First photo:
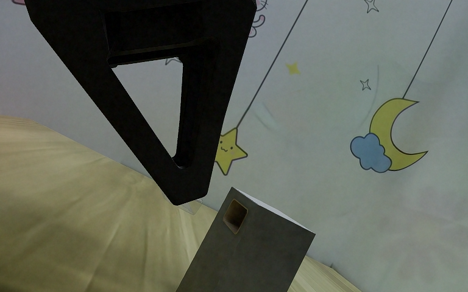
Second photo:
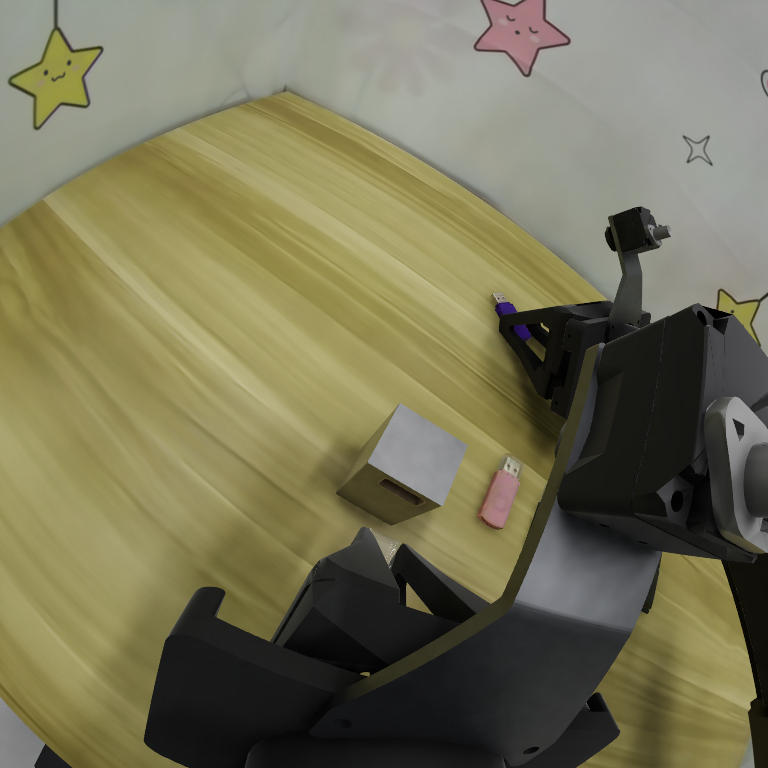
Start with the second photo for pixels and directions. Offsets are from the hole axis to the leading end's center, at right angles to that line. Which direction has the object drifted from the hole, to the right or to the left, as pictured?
It has drifted to the right.

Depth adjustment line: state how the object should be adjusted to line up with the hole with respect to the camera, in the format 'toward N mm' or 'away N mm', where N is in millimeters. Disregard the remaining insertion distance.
toward 2.0 mm

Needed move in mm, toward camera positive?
2.0 mm

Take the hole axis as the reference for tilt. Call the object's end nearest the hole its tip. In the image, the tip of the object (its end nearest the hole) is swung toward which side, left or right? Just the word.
left
